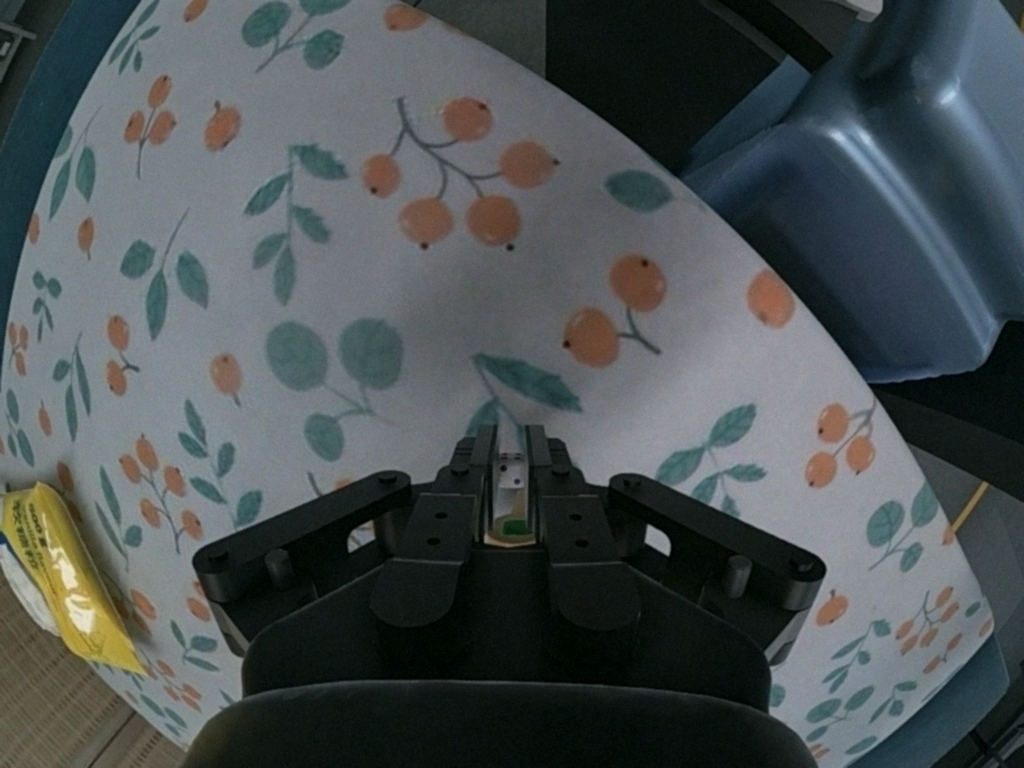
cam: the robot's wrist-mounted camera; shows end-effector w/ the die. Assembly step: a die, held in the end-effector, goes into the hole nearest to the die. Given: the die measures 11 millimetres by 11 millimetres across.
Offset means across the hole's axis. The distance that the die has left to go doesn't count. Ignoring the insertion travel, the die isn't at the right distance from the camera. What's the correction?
Bring it closer to the camera.
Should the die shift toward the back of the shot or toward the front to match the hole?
Toward the front
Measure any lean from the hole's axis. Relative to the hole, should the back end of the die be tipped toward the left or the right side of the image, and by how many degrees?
Toward the left side, 5 degrees
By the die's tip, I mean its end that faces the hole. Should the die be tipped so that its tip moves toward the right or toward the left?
Its tip should move toward the right.
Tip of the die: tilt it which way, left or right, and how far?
5° to the right
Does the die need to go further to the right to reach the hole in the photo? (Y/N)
Y
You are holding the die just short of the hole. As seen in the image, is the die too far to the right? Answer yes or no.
No
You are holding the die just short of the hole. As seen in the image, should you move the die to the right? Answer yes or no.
Yes
